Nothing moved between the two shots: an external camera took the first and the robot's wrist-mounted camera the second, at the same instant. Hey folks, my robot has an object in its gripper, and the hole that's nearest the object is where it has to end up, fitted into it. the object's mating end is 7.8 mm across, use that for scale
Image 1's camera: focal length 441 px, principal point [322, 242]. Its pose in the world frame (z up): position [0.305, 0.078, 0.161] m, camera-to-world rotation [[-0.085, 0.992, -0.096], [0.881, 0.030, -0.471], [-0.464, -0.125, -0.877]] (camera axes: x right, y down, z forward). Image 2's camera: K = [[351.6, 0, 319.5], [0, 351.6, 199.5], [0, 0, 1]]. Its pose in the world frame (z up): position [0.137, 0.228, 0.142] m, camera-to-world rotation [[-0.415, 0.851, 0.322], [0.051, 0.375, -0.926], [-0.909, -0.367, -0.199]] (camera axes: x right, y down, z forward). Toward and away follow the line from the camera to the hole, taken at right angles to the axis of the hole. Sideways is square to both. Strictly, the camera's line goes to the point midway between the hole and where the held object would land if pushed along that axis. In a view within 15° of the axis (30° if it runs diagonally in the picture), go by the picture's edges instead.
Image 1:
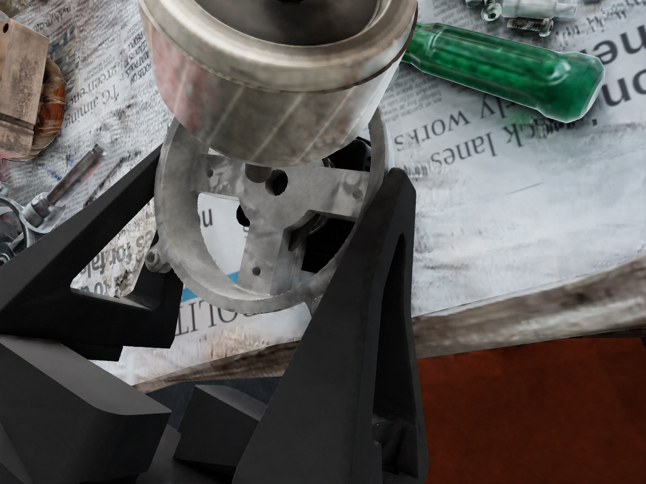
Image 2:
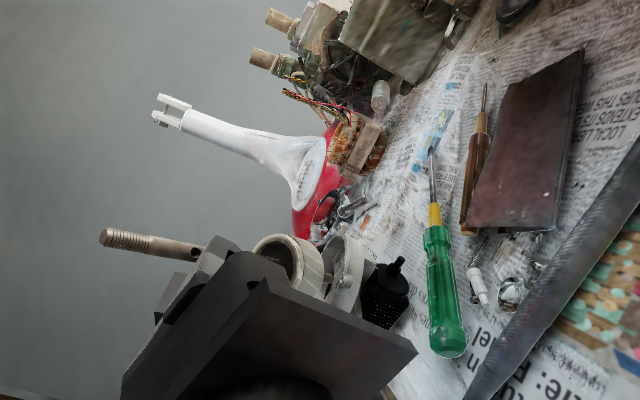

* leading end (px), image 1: [258, 171]
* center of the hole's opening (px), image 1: [276, 182]
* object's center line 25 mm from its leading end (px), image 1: [264, 121]
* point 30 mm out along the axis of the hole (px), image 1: [209, 153]
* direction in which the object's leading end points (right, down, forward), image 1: [-0.20, 0.34, 0.92]
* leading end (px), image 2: [329, 278]
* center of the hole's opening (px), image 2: [337, 284]
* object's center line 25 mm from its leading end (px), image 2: [310, 275]
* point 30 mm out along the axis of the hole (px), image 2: [302, 272]
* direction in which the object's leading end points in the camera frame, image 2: [0.55, 0.28, 0.79]
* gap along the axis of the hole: 7.9 mm
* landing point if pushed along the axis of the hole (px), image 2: [338, 282]
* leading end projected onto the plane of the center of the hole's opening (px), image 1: [273, 177]

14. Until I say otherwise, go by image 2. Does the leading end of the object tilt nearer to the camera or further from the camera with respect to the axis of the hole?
further

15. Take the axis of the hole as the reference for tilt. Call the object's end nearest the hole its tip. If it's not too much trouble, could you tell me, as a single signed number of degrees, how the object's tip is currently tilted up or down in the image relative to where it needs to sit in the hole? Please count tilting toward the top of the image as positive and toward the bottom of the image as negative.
+5°

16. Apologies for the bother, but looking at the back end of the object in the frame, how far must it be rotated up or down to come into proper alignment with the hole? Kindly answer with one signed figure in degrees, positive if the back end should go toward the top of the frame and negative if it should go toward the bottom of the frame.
+5°

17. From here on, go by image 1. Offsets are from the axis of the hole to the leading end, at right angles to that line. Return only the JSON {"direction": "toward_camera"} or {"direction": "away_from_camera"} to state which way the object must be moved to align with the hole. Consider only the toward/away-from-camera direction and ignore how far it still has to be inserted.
{"direction": "toward_camera"}

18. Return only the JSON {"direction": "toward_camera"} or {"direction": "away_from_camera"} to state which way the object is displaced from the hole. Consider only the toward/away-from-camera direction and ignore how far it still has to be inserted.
{"direction": "away_from_camera"}
